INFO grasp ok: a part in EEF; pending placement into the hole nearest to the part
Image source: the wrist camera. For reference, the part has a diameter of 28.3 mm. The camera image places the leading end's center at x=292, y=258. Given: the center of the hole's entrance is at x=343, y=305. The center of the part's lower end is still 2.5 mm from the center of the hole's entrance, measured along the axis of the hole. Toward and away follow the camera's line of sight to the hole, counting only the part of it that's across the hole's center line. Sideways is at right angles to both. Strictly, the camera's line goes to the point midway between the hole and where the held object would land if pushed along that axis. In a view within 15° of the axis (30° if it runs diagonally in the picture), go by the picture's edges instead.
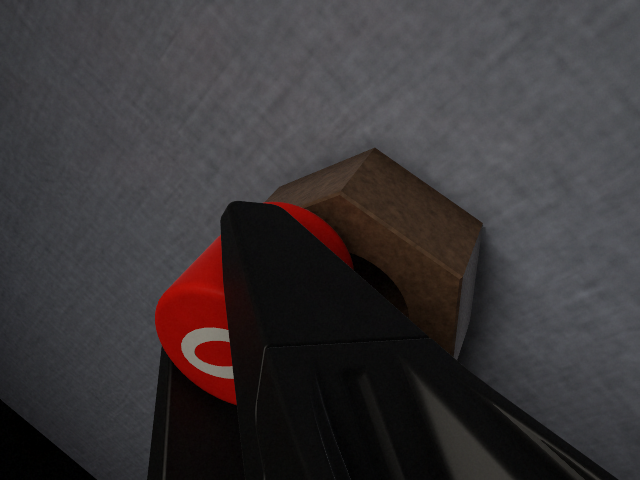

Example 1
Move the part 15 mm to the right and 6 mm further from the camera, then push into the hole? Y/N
Yes. It's already straight, so go ahead.
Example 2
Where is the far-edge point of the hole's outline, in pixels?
x=316, y=340
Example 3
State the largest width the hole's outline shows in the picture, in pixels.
137
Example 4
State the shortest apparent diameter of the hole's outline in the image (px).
95
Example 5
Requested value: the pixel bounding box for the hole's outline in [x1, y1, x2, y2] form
[282, 248, 408, 356]
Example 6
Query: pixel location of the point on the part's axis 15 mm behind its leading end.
x=259, y=302
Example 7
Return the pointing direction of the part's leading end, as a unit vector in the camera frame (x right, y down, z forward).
[0.39, -0.54, 0.75]
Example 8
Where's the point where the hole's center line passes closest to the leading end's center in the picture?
x=339, y=312
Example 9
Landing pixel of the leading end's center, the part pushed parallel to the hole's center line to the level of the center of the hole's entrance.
x=297, y=251
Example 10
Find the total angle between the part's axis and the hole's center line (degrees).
1
